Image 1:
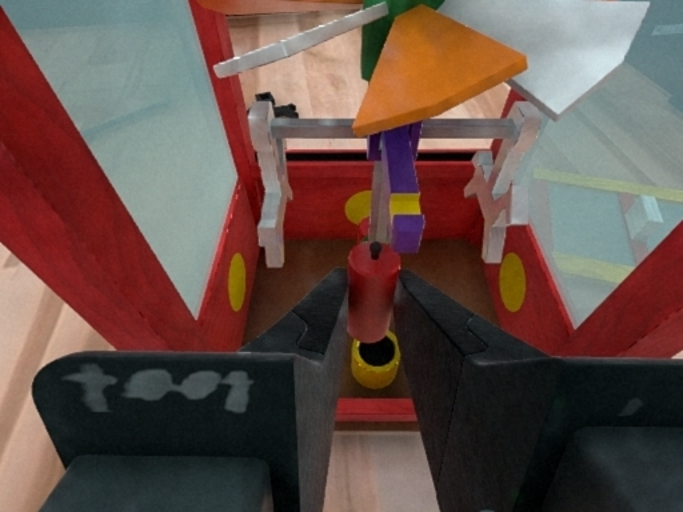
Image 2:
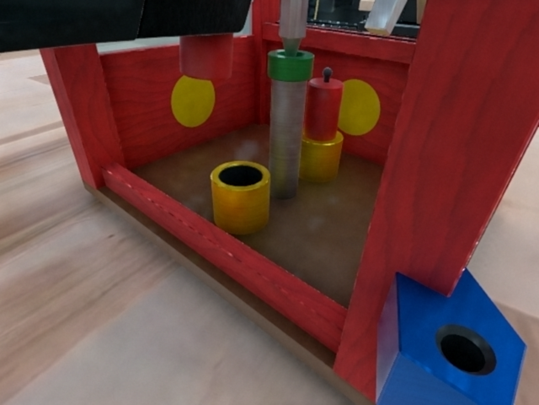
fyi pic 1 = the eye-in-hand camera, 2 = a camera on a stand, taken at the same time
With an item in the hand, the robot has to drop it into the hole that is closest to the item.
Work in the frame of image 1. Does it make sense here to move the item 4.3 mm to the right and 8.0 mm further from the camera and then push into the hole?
No. Swing the item's top 6 deg nearer to the camera, pivoting on its bottom. Then make that move, and slide it straight in.

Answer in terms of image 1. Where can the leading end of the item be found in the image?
[367, 325]

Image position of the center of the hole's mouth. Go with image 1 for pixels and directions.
[376, 348]

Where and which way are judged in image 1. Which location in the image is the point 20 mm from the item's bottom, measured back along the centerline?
[371, 286]

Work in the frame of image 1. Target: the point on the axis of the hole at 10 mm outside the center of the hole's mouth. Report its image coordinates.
[378, 336]

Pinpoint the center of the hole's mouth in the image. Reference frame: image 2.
[240, 174]

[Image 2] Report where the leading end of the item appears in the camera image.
[206, 75]

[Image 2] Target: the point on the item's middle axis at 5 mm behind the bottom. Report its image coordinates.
[206, 56]

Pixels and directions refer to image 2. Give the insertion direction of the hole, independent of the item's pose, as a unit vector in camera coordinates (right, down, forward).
[-0.03, 0.83, 0.56]

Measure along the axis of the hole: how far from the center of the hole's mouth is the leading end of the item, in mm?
32.3 mm

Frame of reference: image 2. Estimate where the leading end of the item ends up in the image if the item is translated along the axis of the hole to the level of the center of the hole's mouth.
[213, 176]

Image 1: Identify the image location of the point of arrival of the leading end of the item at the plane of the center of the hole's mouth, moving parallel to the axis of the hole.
[363, 365]

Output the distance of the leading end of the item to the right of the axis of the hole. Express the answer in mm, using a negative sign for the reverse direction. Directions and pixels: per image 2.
-9.1

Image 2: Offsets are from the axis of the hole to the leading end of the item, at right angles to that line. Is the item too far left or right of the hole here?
left
